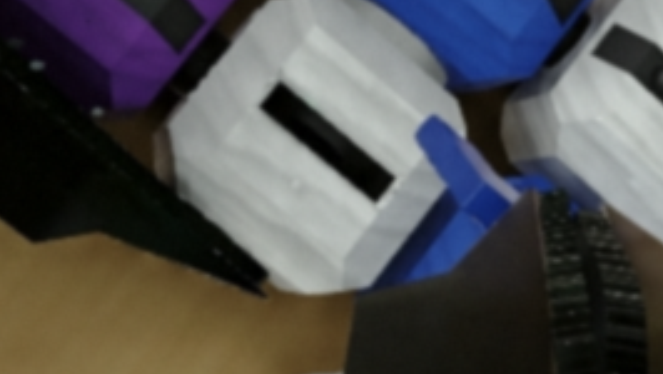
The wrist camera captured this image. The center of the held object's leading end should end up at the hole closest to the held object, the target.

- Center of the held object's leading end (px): (477, 167)
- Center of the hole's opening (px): (329, 142)
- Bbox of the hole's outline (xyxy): [258, 79, 397, 204]
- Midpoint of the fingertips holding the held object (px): (557, 234)
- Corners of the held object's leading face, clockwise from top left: (426, 110), (540, 205), (526, 221), (412, 127)
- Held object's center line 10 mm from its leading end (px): (504, 201)
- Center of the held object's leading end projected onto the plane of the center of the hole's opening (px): (398, 177)
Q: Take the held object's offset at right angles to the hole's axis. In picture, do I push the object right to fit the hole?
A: No
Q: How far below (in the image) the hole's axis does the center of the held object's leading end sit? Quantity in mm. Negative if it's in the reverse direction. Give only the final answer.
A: 4
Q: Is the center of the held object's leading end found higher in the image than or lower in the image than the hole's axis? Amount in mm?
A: 4 mm lower
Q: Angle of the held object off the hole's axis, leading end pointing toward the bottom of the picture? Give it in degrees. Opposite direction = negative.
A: -20
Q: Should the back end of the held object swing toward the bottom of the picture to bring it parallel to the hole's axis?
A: No
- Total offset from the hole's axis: 9 mm
